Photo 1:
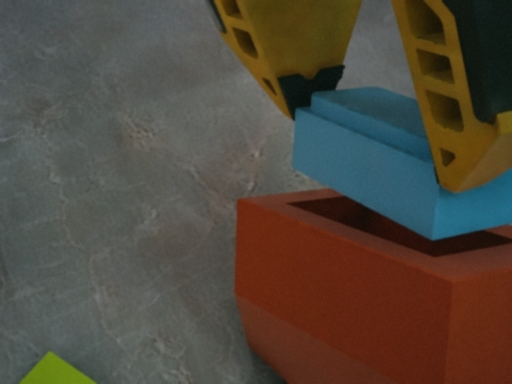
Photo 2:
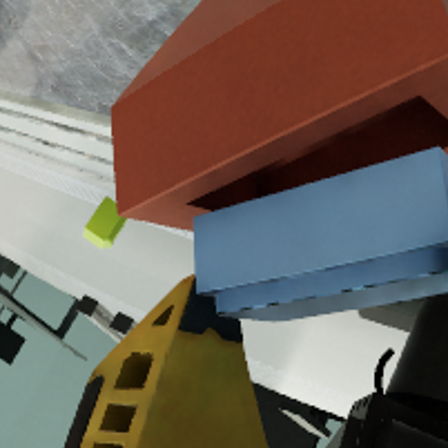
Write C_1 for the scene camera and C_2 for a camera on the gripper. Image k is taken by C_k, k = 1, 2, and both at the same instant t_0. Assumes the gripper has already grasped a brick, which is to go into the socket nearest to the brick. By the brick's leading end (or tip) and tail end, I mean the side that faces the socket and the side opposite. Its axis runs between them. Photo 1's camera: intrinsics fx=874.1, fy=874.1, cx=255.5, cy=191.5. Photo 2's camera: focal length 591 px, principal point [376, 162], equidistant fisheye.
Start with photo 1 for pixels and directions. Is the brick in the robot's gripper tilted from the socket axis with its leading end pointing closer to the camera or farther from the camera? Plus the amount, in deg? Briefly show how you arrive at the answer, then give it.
If it were straight, the brick would be seen about 78° from end-on
It's seen about 71° from end-on
Its tail end leans 78 - 71 = 7° closer to the camera, so its leading end points farther from the camera
Final answer: 7° farther

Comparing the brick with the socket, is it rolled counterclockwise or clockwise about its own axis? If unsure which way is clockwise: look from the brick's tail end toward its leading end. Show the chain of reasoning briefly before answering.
Across its leading end, its midline runs from [354, 200] to [438, 185]
Matched to the socket, that would run from [355, 201] to [436, 185]
So it's rolled about 2° clockwise
Final answer: Clockwise

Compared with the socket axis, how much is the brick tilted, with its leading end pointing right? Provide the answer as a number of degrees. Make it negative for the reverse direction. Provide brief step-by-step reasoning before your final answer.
Leading end at [397, 193]
20 mm back along its center line: [405, 126]
If it were straight, that would be at [402, 124]
The difference has a component of 2.6 px right
At about 3.58 px/mm, that's 2.6 / 3.58 = 0.7 mm
Its tail end leans asin(0.7 / 20) = 2° that way, so its leading end points left
Final answer: -2
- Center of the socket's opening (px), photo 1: [394, 221]
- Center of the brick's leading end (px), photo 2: [336, 202]
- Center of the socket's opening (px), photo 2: [327, 171]
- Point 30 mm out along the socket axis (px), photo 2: [355, 290]
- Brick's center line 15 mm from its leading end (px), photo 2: [342, 263]
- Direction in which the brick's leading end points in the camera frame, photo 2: [-0.12, -0.92, 0.37]
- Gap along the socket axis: 8.2 mm
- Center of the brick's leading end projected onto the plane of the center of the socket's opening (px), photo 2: [329, 171]
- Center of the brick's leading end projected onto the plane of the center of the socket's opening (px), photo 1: [395, 220]
